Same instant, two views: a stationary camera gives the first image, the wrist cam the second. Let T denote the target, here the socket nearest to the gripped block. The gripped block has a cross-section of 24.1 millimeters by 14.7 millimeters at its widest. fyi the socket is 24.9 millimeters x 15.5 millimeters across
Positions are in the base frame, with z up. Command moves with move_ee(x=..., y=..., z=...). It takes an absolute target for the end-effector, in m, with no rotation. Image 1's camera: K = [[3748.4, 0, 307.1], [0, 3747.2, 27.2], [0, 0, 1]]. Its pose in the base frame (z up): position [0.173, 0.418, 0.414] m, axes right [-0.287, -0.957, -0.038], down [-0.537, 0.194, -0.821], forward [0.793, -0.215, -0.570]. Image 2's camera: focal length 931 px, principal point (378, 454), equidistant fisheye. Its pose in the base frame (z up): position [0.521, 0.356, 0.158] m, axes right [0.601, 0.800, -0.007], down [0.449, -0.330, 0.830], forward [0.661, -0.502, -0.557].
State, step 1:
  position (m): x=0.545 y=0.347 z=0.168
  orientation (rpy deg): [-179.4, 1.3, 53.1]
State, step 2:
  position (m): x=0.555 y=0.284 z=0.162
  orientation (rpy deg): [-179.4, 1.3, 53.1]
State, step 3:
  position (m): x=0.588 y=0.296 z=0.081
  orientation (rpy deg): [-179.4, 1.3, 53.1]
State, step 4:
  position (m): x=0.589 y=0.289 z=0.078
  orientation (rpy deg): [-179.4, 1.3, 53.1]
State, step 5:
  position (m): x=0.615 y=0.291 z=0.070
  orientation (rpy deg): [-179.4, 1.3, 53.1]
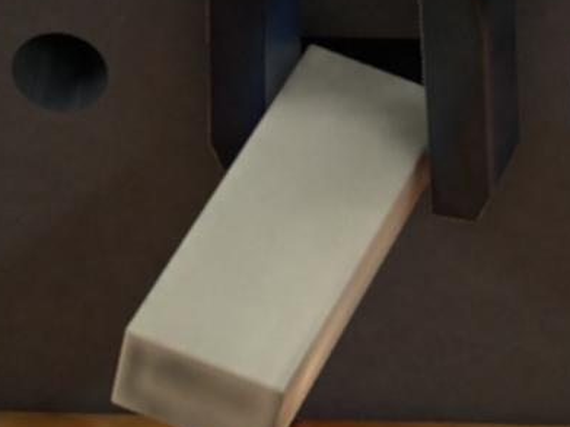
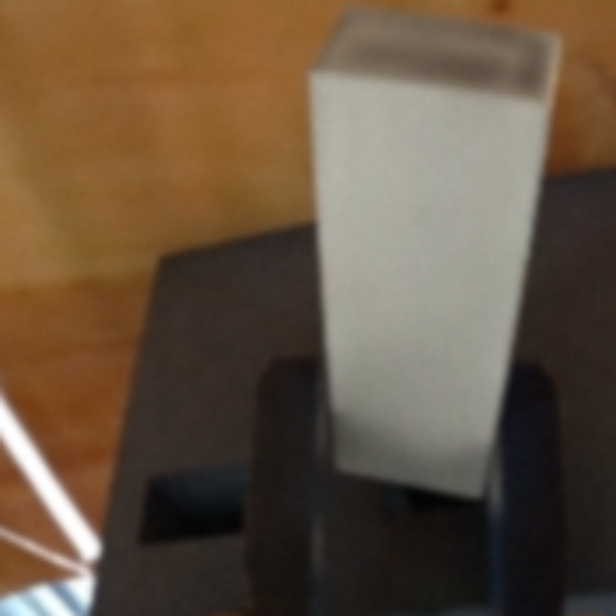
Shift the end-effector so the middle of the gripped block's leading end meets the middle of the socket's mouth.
move_ee(x=0.624, y=0.291, z=0.069)
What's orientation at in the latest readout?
[-179.4, 1.3, 53.1]
